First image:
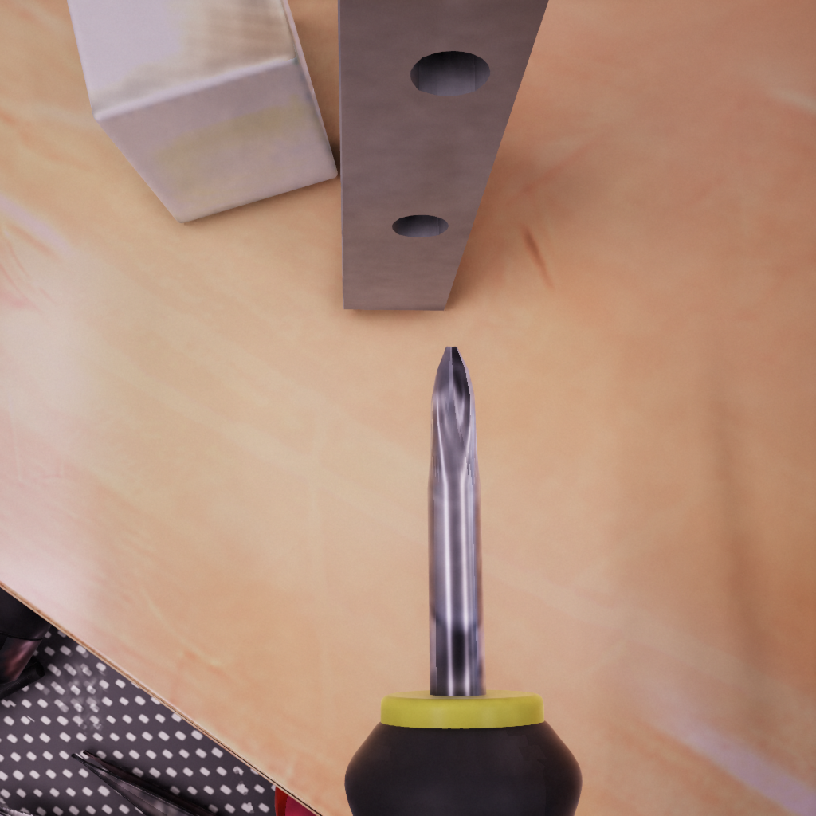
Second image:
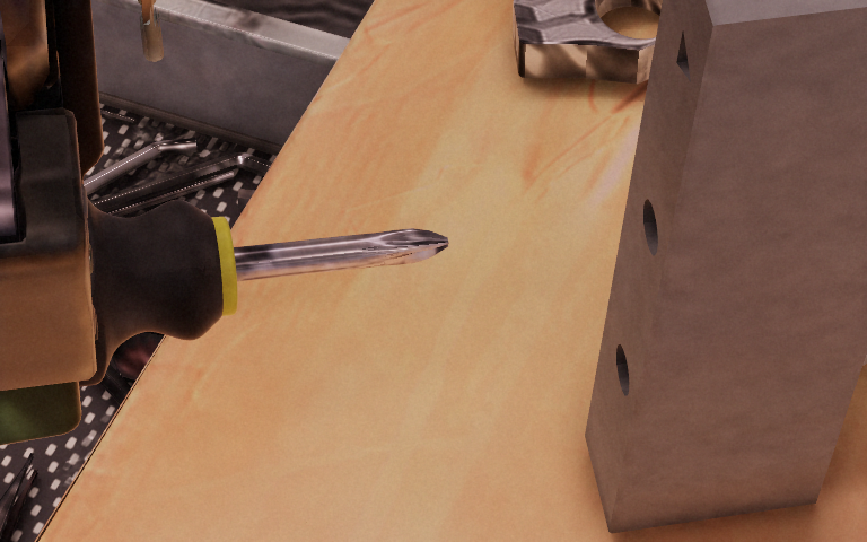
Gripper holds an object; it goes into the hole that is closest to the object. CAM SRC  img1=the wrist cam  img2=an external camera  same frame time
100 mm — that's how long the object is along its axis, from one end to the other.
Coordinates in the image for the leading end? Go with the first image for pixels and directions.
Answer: (451, 347)
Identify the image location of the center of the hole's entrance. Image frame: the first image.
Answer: (449, 74)
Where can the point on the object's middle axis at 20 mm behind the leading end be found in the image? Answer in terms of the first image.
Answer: (454, 525)
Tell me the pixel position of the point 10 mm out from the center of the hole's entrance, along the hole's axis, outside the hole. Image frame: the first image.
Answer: (451, 149)
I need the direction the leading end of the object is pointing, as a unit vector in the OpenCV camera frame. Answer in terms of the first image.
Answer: [-0.01, -0.97, 0.24]
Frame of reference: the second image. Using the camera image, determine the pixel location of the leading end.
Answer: (448, 242)
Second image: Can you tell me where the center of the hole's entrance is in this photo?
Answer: (650, 227)
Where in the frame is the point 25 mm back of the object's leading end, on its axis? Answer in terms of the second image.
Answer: (302, 257)
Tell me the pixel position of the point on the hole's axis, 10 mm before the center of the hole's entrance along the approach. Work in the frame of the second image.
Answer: (594, 234)
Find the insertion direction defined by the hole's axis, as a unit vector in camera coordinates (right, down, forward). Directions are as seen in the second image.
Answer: [0.98, -0.13, 0.14]
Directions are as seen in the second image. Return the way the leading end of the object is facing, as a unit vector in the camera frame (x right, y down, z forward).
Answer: [0.98, -0.11, 0.16]
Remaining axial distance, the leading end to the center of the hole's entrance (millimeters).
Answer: 35.6 mm
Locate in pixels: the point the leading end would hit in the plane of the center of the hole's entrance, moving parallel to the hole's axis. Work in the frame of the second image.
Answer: (651, 215)
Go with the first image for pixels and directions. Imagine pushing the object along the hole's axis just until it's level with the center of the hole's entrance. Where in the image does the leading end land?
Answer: (446, 62)
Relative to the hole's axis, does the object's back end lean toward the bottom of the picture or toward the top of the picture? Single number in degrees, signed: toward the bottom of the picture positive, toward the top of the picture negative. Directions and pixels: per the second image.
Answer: -1
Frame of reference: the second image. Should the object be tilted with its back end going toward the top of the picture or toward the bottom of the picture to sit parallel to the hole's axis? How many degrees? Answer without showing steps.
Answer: down, 1 degree
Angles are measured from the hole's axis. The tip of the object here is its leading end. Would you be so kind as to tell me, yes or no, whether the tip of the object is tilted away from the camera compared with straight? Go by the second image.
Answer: Yes
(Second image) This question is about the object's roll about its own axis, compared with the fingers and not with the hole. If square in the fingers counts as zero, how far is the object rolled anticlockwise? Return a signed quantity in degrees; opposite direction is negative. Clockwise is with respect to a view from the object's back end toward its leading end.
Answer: -7
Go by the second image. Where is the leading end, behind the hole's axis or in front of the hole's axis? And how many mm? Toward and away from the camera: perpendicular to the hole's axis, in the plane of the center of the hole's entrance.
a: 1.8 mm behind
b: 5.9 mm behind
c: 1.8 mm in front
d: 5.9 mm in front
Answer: c
